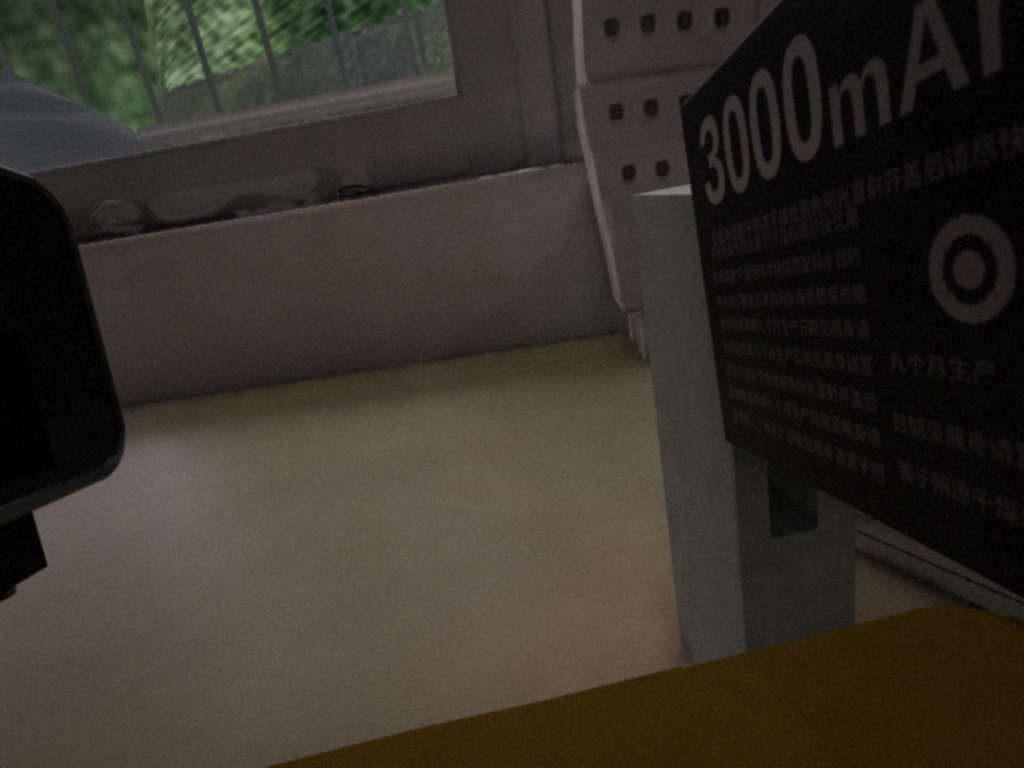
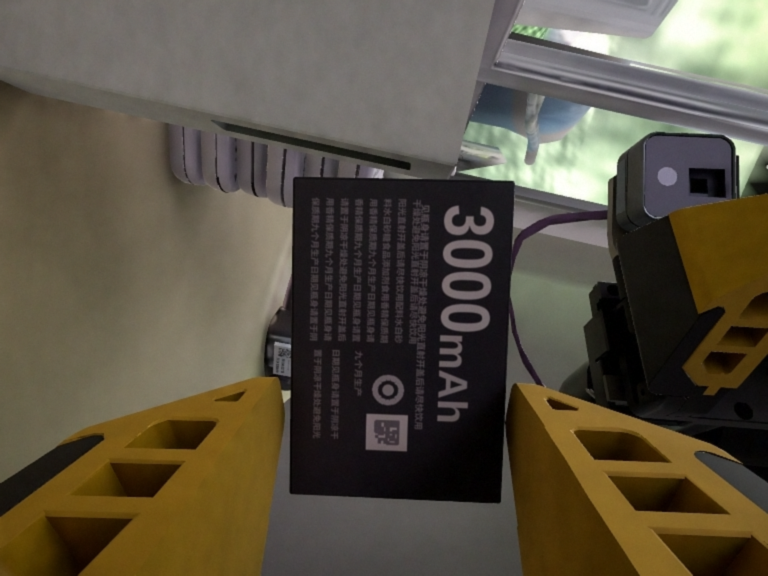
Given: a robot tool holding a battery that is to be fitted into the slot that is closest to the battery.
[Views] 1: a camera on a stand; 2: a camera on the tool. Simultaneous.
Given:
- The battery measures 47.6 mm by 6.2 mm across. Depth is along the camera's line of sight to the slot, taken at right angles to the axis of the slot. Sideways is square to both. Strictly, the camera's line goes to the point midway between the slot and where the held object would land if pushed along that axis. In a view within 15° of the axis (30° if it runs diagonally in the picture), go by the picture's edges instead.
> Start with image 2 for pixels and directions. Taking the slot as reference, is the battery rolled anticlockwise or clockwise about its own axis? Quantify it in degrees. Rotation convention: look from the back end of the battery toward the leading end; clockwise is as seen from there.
1° clockwise
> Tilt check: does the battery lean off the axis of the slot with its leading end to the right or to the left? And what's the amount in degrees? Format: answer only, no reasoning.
11° left
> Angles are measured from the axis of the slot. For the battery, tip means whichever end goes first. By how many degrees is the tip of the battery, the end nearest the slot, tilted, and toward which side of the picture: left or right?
11° to the left
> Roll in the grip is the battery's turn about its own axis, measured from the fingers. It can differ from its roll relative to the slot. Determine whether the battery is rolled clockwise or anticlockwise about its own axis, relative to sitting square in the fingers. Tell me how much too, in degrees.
0°
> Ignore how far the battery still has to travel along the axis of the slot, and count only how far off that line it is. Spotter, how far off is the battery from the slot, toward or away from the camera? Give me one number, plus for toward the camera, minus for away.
+16.2 mm
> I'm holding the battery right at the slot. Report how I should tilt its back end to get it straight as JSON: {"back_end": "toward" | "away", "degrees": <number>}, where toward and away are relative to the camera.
{"back_end": "away", "degrees": 2}
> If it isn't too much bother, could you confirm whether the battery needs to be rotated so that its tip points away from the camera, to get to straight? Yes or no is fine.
No
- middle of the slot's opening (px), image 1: [790, 404]
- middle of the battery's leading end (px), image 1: [723, 276]
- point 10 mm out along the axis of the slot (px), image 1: [826, 427]
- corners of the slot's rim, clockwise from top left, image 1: [757, 257], [813, 246], [817, 529], [770, 538]
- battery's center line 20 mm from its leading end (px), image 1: [797, 264]
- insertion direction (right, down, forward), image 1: [-0.08, -0.30, 0.95]
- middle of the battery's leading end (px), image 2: [403, 180]
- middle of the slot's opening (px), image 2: [312, 145]
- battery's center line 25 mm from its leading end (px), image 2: [399, 293]
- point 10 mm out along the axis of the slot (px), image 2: [304, 185]
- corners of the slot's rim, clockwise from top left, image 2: [208, 119], [410, 162], [410, 170], [224, 130]
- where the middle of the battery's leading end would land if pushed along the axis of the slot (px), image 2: [408, 153]
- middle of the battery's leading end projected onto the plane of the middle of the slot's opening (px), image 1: [706, 271]
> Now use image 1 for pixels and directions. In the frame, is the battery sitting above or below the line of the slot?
Above
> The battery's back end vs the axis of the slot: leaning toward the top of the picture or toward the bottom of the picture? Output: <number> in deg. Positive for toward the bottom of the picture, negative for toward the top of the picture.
-9
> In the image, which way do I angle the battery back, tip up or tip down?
Tip up
